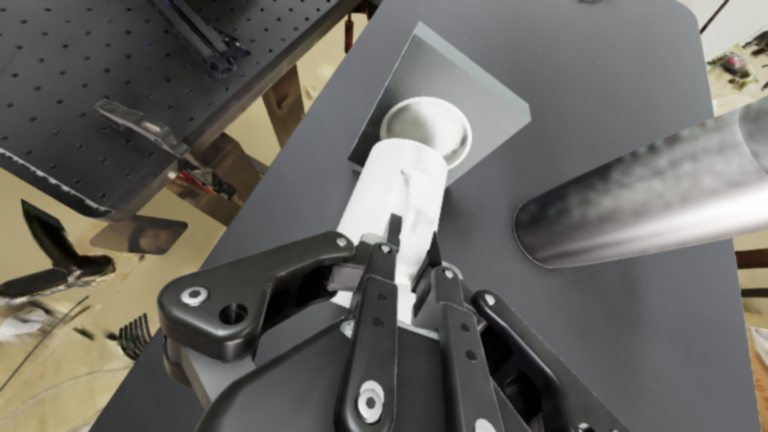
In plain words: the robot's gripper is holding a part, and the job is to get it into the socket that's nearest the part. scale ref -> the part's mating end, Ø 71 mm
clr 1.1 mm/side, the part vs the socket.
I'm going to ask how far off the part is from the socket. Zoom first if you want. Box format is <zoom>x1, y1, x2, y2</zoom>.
<zoom>340, 70, 540, 270</zoom>
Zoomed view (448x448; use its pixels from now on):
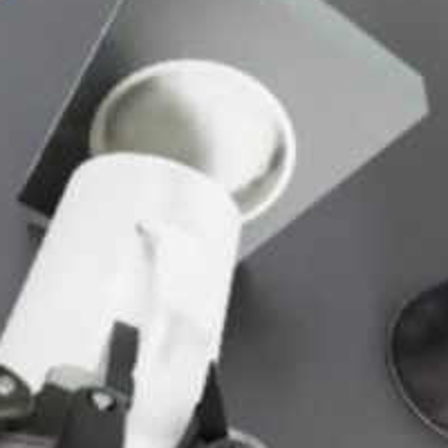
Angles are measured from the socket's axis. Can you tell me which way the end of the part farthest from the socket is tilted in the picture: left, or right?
Left
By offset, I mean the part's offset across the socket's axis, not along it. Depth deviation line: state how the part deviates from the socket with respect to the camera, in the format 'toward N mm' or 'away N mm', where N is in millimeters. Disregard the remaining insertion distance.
away 13.6 mm
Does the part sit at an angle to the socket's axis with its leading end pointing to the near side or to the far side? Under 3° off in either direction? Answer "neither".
Near side
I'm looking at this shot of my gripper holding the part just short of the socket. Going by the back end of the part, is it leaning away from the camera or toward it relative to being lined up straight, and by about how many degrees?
Away from the camera, 18°
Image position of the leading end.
(154, 205)
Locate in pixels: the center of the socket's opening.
(187, 159)
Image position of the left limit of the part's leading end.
(72, 183)
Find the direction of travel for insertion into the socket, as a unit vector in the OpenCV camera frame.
[0.23, -0.80, 0.55]
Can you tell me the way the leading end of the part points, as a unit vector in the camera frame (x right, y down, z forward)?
[0.29, -0.92, 0.26]
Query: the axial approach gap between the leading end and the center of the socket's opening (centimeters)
1.47
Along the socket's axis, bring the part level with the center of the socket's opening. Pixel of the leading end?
(160, 181)
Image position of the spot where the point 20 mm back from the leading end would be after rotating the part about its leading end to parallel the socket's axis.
(145, 241)
